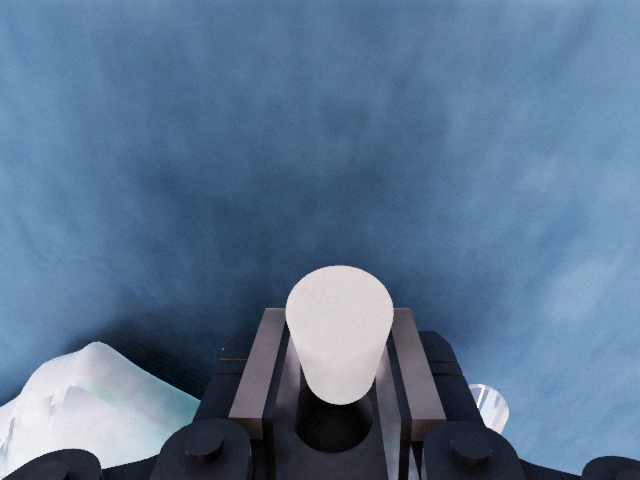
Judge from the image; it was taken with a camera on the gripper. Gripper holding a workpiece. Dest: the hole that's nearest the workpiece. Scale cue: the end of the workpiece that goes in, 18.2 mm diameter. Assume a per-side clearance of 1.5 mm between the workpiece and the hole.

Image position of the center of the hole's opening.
(332, 412)
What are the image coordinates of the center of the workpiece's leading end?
(339, 371)
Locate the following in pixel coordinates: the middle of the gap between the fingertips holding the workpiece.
(337, 362)
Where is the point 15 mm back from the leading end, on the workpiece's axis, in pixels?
(339, 339)
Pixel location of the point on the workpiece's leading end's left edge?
(304, 371)
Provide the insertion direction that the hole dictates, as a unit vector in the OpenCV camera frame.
[0.03, 0.77, 0.63]
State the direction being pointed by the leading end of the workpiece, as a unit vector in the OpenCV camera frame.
[0.04, 0.65, 0.76]
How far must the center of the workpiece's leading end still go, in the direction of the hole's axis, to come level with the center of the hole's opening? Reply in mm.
20 mm
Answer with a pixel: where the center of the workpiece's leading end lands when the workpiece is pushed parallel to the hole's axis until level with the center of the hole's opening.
(340, 418)
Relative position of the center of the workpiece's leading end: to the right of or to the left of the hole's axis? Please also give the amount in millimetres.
2 mm right
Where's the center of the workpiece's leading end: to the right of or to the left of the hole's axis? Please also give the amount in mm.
2 mm right
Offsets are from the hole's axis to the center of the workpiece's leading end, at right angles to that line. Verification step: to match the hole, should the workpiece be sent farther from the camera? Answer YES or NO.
YES
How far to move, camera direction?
2 mm away from the camera.
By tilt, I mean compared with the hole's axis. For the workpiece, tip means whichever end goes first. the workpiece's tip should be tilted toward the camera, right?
yes
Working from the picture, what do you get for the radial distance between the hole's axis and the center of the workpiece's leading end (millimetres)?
3
